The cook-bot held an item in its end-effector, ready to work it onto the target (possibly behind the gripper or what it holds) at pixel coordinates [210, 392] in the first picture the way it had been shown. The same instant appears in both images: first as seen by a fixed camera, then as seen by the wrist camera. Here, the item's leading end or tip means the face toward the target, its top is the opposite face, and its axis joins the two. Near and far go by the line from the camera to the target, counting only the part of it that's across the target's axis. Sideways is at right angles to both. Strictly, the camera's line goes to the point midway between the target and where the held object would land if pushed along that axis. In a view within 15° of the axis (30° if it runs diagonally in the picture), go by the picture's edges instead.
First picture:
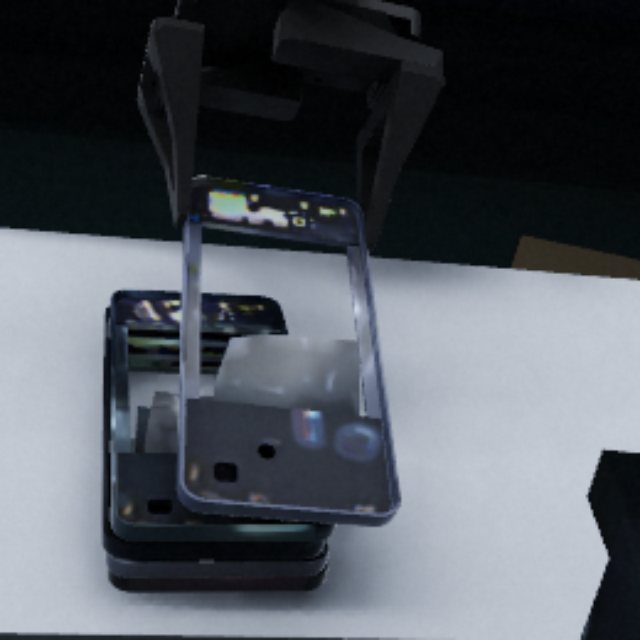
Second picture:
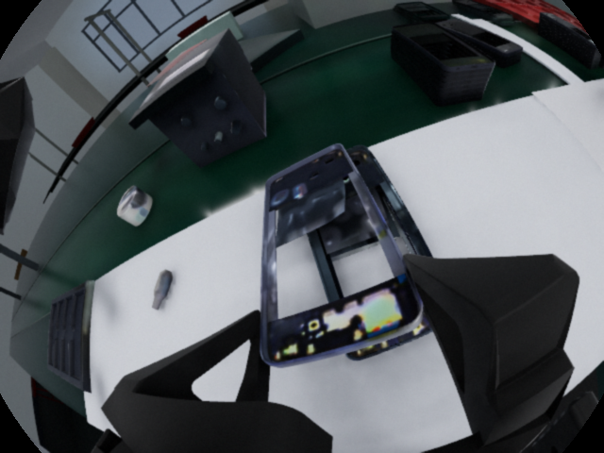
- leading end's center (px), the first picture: [279, 339]
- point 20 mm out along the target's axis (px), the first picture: [215, 349]
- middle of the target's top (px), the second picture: [361, 233]
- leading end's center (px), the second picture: [318, 226]
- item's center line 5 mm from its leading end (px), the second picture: [314, 221]
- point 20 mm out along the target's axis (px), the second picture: [357, 221]
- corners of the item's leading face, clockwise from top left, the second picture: [269, 185], [343, 147], [430, 324], [268, 371]
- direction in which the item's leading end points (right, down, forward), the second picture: [0.47, 0.63, 0.62]
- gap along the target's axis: 27.9 mm
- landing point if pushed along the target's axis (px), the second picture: [329, 242]
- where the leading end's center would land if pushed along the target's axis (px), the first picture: [271, 399]
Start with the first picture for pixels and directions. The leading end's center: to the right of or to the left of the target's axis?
right
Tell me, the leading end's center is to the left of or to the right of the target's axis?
right
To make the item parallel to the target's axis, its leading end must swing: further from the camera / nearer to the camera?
nearer
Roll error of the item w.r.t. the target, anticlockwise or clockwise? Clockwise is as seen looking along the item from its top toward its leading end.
clockwise
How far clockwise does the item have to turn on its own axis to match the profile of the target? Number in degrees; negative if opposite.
-2
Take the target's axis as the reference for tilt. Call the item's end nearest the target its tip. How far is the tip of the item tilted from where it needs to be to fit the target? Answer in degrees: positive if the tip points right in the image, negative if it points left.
-6°
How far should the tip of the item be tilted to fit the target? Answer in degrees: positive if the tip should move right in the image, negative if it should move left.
+6°
